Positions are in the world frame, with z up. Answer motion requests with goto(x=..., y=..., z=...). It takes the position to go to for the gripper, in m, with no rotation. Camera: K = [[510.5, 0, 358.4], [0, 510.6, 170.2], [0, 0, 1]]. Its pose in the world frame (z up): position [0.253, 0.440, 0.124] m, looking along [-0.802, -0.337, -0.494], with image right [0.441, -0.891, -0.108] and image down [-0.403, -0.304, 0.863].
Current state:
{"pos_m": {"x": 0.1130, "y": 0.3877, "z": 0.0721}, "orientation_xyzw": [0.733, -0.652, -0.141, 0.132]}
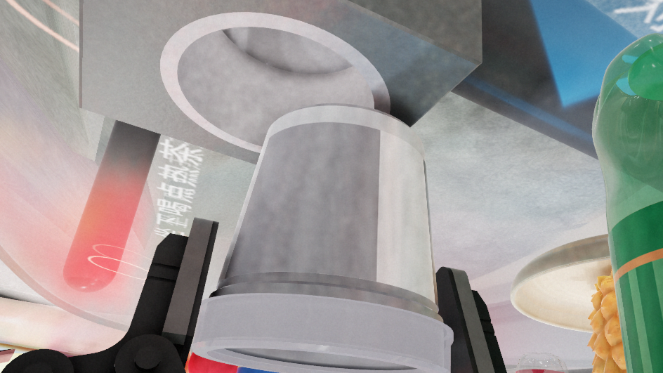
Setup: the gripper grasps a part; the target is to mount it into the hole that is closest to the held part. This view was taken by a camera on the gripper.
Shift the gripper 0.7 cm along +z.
goto(x=0.1130, y=0.3877, z=0.0791)
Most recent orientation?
[0.733, -0.652, -0.141, 0.132]
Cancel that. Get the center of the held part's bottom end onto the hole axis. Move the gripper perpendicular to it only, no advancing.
goto(x=0.1189, y=0.4144, z=0.0721)
